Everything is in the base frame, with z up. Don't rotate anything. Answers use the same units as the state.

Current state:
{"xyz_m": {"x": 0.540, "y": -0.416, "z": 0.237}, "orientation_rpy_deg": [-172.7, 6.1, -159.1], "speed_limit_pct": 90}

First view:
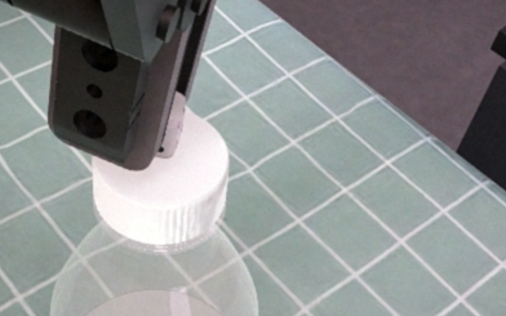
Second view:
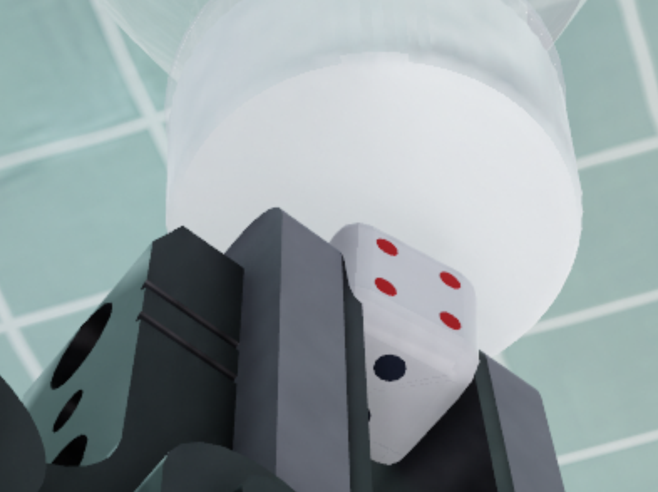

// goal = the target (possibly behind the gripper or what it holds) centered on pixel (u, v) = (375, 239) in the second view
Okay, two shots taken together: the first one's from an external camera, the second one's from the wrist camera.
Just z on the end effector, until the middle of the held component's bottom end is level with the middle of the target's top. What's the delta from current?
{"x": 0.000, "y": 0.000, "z": -0.004}
